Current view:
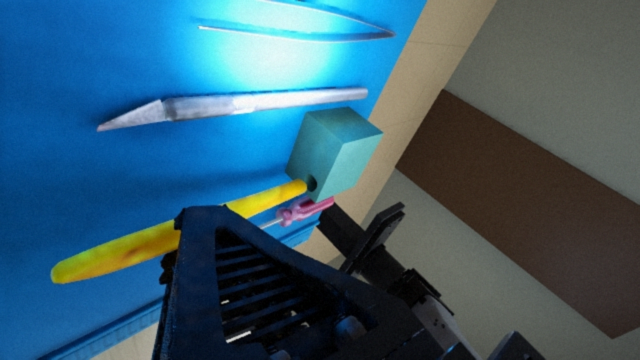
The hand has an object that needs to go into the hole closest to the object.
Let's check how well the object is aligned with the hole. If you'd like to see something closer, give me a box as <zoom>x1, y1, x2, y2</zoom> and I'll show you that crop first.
<zoom>240, 150, 340, 250</zoom>
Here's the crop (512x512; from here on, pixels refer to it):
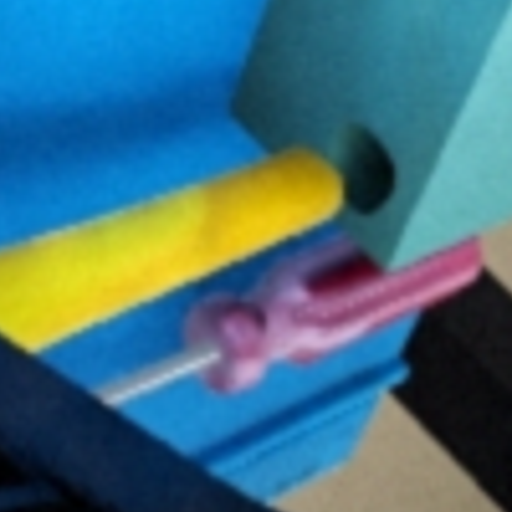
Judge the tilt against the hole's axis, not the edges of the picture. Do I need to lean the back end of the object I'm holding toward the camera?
No.
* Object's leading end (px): (320, 180)
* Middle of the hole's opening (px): (359, 168)
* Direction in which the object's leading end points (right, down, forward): [0.54, -0.21, 0.82]
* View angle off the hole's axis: 48 degrees
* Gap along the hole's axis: 6.4 mm
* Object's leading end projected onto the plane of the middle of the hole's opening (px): (360, 165)
